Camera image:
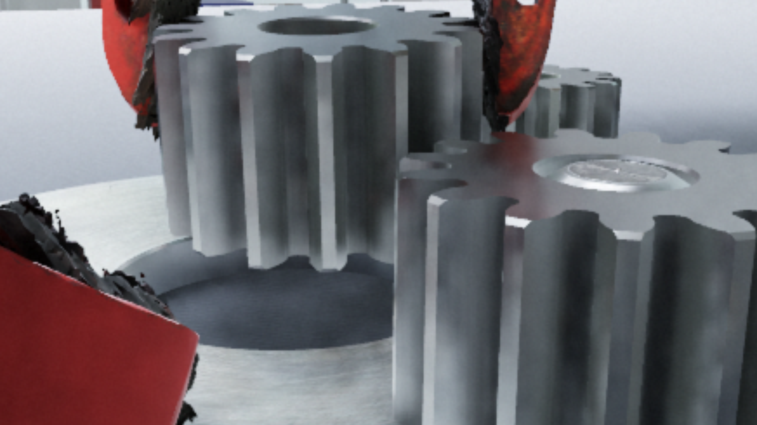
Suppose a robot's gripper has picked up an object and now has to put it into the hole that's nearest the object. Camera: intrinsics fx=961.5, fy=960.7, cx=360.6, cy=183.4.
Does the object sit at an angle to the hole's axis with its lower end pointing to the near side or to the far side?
far side
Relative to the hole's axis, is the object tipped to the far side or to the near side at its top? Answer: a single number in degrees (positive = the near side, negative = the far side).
4
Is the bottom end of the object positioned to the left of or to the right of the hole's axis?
right
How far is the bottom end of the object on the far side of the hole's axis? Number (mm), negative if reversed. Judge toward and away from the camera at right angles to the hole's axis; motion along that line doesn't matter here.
-4.7
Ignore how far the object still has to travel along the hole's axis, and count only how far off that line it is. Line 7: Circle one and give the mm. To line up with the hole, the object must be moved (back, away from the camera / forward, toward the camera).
Back, away from the camera, 4.7 mm
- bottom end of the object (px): [323, 210]
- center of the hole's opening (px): [290, 276]
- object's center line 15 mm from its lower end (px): [320, 103]
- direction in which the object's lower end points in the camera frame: [0.02, 0.95, 0.31]
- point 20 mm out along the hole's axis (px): [288, 139]
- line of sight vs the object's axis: 70°
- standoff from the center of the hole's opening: 11.0 mm
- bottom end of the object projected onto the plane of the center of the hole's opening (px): [324, 287]
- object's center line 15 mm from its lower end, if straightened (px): [323, 102]
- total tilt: 4°
